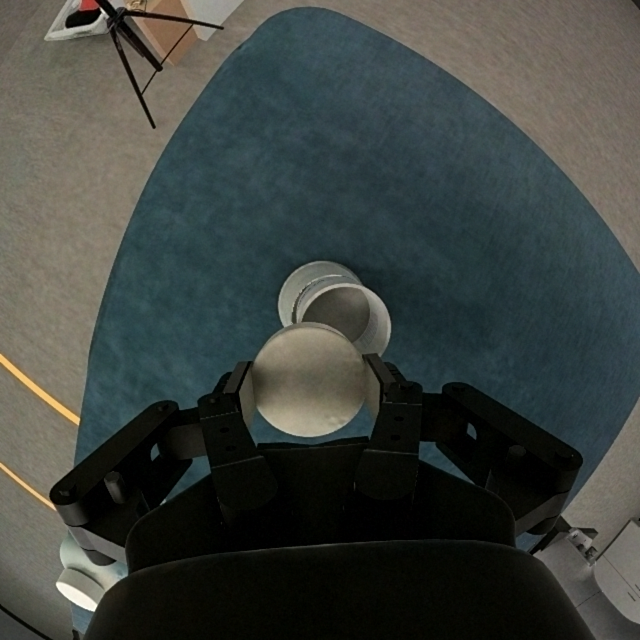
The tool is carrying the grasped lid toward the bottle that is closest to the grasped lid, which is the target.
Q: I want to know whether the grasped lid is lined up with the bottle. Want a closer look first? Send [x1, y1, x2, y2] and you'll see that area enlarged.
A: [160, 210, 450, 500]
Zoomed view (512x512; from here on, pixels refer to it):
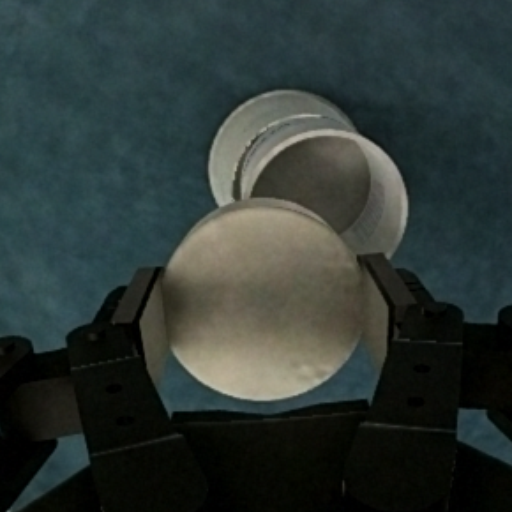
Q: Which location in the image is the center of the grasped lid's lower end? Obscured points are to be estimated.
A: (262, 287)
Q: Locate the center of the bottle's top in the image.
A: (326, 213)
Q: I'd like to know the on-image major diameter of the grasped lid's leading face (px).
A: 182
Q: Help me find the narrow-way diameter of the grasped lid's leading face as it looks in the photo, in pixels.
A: 171
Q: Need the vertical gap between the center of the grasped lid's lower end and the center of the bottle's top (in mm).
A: 2.7
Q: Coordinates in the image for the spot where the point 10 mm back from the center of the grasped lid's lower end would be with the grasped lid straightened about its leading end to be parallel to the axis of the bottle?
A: (263, 301)
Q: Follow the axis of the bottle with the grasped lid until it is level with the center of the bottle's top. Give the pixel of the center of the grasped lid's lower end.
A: (261, 284)
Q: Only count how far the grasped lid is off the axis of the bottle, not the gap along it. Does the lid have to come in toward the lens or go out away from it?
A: in
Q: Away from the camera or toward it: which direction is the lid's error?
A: Away from the camera.
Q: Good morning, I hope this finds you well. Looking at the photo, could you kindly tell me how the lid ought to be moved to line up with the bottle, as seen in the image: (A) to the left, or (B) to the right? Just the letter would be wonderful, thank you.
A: B
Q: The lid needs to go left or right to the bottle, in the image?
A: Right
